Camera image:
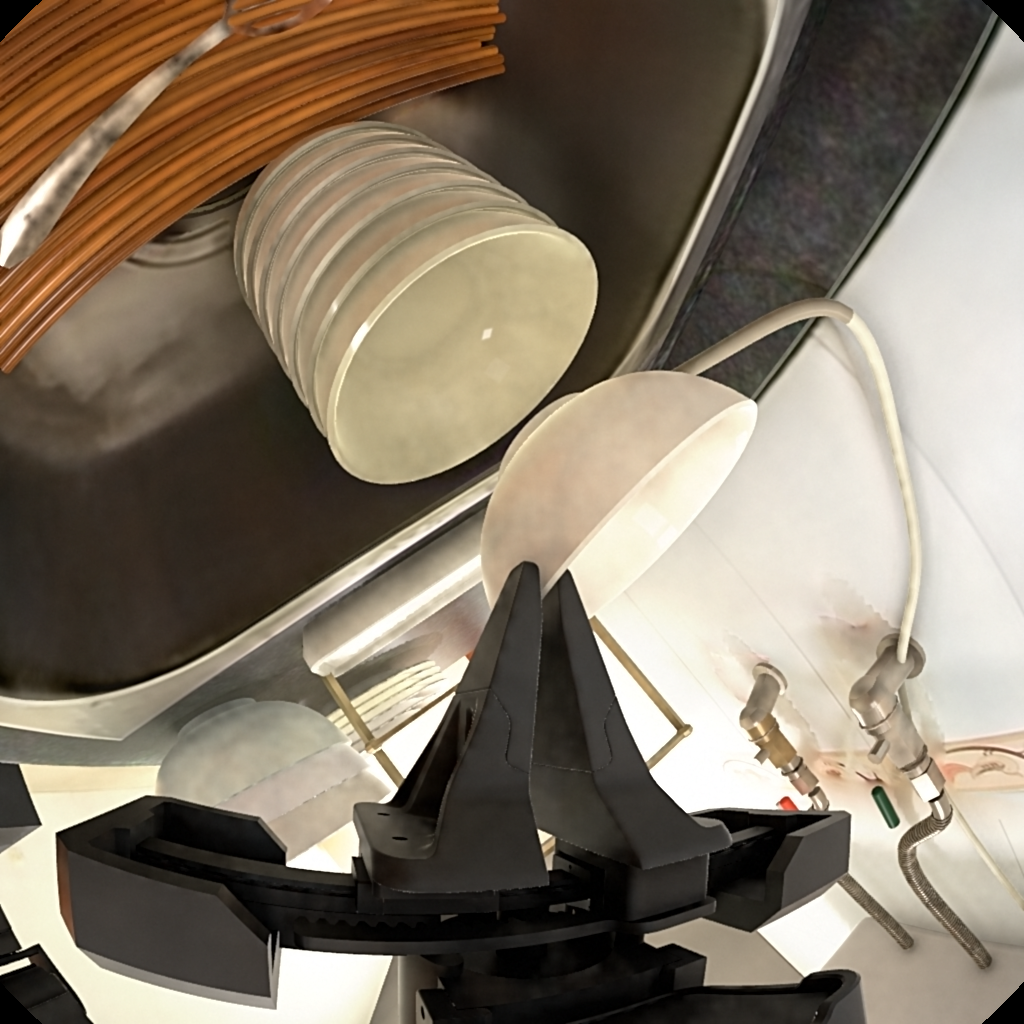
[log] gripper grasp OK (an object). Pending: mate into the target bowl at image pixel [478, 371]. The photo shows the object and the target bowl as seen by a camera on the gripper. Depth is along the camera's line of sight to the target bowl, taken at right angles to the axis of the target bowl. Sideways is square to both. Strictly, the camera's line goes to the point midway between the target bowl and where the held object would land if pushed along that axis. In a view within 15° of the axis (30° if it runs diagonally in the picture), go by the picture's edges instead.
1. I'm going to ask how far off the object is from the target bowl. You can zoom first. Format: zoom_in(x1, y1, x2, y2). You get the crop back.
zoom_in(230, 120, 830, 720)
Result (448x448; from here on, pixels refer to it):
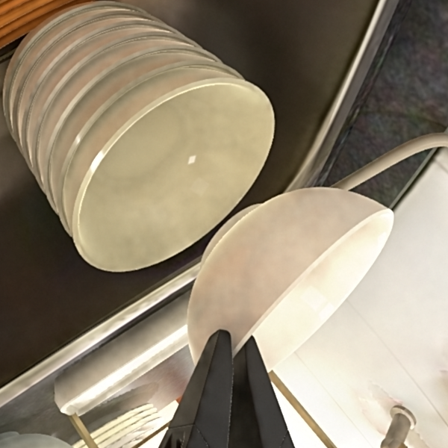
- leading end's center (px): [238, 243]
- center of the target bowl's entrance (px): [185, 187]
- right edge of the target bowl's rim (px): [269, 113]
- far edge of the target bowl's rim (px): [217, 222]
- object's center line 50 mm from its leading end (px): [310, 312]
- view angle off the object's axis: 64.5°
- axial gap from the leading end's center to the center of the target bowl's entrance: 30.7 mm
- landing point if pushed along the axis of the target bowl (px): [201, 204]
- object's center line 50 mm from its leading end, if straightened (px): [306, 318]
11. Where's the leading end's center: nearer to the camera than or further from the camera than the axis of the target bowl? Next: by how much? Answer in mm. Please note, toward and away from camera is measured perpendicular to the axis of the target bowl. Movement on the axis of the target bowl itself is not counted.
further, 23.7 mm
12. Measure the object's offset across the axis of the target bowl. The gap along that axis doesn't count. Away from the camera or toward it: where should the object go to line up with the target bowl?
Toward it
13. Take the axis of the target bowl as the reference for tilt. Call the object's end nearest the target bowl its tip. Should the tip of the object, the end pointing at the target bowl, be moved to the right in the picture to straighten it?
Yes
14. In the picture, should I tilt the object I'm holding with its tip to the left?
No
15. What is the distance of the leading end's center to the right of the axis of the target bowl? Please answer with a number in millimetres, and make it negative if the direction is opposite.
0.4
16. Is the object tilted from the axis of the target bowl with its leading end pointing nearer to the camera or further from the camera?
further
